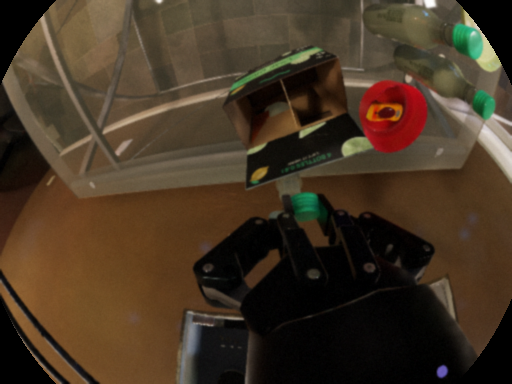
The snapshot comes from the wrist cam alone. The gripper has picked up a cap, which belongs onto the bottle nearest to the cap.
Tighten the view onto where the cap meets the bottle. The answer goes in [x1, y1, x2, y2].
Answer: [240, 160, 340, 260]
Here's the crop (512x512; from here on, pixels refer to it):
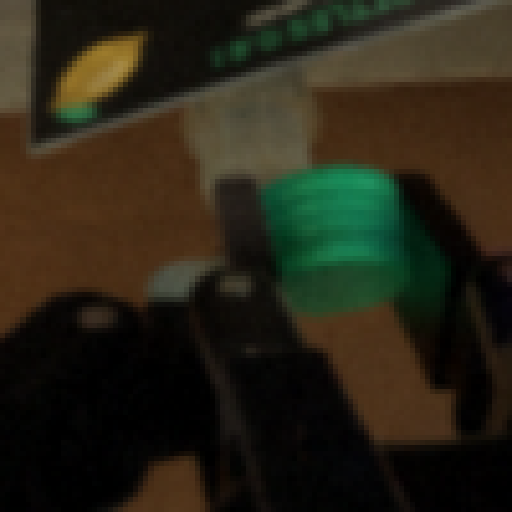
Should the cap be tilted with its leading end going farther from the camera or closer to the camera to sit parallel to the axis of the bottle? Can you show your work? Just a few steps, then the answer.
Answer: If it were straight, the cap would be seen about 52° from end-on
It's seen about 64° from end-on
Its back end leans 64 - 52 = 12° farther from the camera, so its leading end points closer to the camera
Final answer: farther
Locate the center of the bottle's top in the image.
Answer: [259, 191]
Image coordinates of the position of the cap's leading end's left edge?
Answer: [249, 208]
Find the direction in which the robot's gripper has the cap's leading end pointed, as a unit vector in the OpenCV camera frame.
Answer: [0.00, -0.88, 0.48]
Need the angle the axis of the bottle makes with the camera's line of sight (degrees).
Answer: 51
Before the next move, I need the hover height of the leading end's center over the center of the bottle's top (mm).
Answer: 4.1
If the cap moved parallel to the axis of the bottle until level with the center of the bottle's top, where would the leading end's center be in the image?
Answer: [321, 180]
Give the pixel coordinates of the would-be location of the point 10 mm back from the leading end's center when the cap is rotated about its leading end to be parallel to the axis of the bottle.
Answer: [332, 246]
